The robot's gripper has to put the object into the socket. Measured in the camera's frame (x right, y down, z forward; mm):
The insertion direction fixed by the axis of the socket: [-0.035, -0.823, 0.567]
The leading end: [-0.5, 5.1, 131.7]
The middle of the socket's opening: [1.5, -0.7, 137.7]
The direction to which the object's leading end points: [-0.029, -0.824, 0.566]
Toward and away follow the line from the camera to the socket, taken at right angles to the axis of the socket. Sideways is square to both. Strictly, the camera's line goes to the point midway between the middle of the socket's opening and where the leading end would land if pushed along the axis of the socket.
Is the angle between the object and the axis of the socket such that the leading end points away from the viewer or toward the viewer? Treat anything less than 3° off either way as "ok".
ok

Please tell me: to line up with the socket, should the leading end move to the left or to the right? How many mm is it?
right, 2.3 mm

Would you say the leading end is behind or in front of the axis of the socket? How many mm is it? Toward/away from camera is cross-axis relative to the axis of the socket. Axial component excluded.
in front, 1.8 mm
